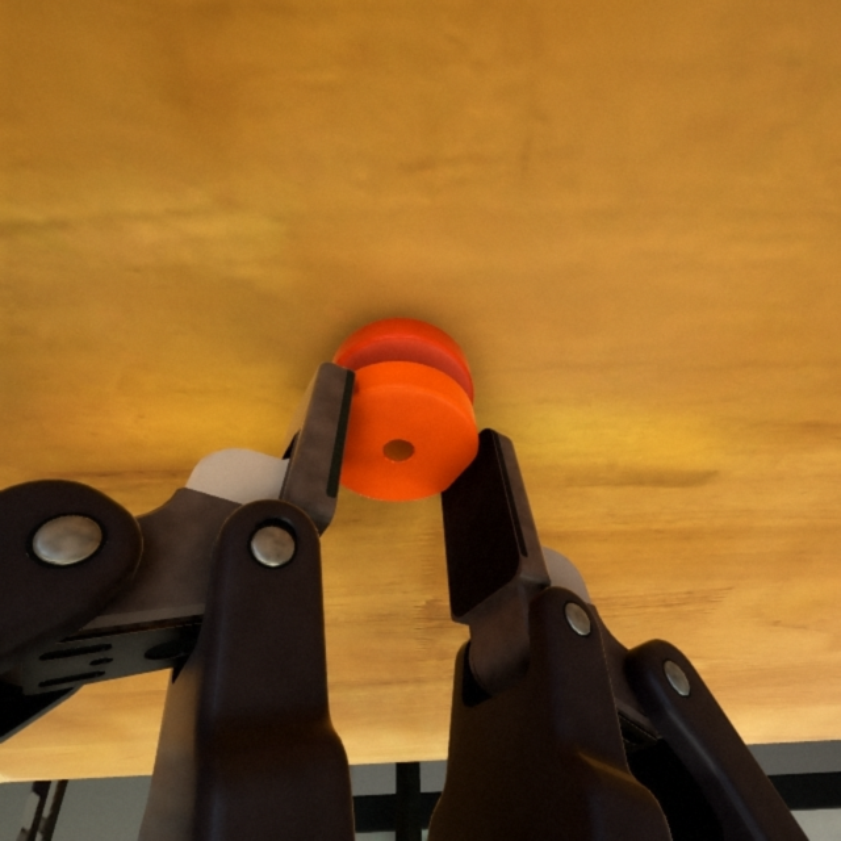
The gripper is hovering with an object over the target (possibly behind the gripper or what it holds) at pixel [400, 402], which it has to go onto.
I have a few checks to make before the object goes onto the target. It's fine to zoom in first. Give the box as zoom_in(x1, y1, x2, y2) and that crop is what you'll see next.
zoom_in(270, 250, 530, 510)
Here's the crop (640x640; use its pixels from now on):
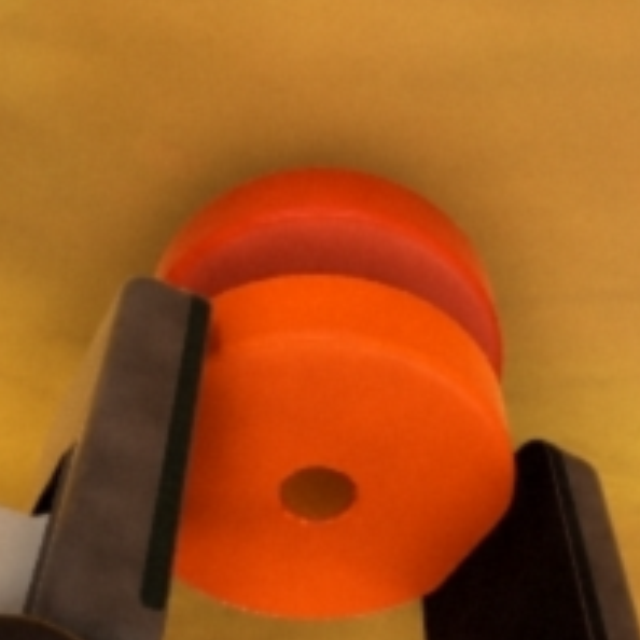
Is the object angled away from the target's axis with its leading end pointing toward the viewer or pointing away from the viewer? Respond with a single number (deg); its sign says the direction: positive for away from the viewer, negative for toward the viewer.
-2.9
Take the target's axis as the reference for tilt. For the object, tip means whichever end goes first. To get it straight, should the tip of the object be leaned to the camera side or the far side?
Lean it 2.9° to the far side.
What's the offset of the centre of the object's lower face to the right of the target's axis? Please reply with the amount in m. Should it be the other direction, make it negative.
-0.0004
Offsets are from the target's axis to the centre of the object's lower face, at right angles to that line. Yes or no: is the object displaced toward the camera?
No
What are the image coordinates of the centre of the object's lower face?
[317, 427]
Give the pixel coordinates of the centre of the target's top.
[322, 375]
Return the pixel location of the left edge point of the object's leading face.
[130, 426]
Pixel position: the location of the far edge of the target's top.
[321, 511]
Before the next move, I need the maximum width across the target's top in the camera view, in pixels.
367 px
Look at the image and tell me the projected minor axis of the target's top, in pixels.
302 px
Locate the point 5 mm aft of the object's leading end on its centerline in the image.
[317, 462]
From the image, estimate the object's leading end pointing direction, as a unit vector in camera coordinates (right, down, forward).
[-0.03, -0.65, 0.76]
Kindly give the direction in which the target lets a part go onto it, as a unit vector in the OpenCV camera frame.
[-0.03, -0.61, 0.79]
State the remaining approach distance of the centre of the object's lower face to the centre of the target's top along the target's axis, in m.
0.0043 m
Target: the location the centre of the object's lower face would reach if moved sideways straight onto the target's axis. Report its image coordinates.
[322, 401]
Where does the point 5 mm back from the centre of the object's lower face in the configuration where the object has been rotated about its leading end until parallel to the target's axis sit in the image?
[317, 460]
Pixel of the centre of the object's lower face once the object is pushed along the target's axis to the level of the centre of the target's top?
[318, 401]
